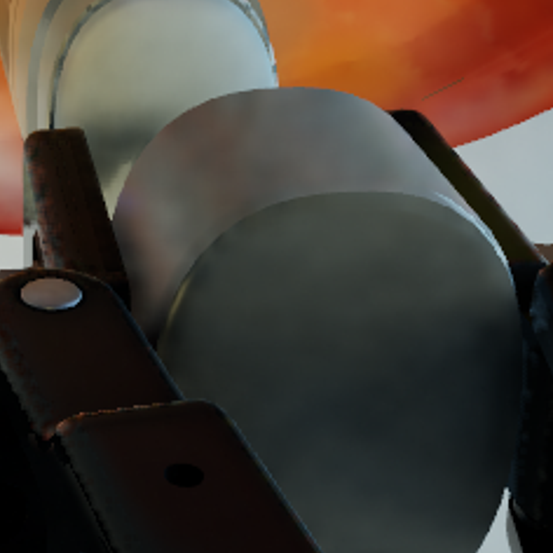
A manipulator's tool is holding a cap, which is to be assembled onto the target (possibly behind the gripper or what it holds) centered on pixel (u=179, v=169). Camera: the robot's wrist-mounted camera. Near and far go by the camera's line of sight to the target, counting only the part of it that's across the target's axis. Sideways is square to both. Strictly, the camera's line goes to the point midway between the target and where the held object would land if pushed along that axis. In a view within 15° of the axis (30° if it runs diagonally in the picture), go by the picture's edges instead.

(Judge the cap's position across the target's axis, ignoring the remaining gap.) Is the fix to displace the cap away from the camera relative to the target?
Yes

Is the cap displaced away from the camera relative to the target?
No

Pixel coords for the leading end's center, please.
(268, 299)

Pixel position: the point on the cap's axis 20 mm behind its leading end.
(331, 421)

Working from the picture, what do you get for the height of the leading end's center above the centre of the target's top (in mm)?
36.2 mm

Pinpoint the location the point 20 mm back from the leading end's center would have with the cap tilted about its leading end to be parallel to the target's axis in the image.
(332, 423)

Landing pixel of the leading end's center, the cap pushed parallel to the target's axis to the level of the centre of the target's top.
(186, 140)
